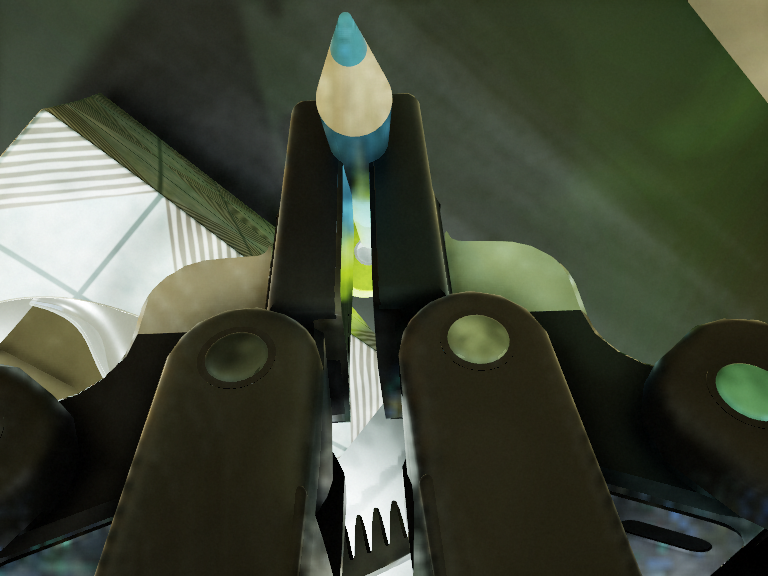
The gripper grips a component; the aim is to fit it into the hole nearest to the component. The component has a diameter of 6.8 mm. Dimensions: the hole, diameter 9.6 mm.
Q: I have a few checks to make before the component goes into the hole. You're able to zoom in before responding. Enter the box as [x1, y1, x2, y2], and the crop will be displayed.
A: [290, 190, 390, 290]
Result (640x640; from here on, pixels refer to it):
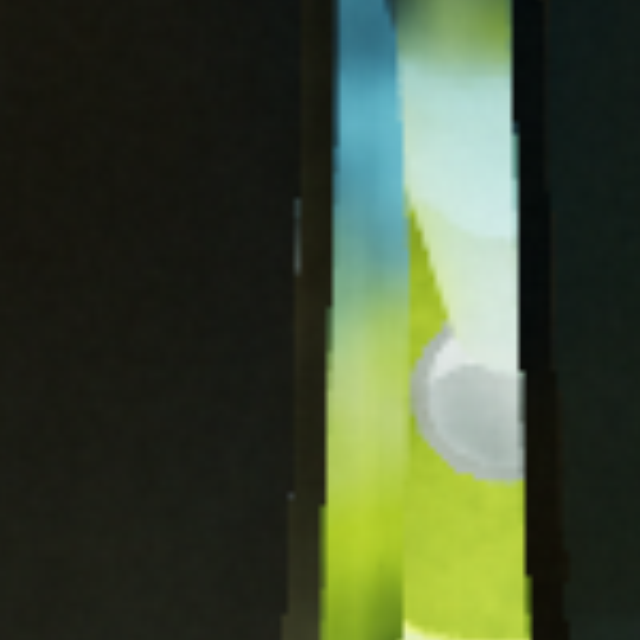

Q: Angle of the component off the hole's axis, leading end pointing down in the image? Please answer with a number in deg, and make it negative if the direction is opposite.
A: -9

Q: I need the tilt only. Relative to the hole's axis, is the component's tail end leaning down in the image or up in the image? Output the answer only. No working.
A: Down

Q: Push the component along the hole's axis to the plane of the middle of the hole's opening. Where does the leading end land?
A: [463, 419]

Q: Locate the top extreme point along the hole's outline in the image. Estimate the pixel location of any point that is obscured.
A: [501, 321]

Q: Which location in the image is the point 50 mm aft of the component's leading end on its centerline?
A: [501, 223]

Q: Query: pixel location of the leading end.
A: [511, 315]

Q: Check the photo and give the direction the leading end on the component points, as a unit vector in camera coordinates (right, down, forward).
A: [-0.02, -0.01, 1.00]

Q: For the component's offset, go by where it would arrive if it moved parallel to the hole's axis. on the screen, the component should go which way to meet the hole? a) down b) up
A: b

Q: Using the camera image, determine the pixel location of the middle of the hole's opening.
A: [500, 394]

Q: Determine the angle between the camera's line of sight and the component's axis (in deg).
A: 5°

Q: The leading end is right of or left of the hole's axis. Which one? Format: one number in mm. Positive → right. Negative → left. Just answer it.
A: -2.4
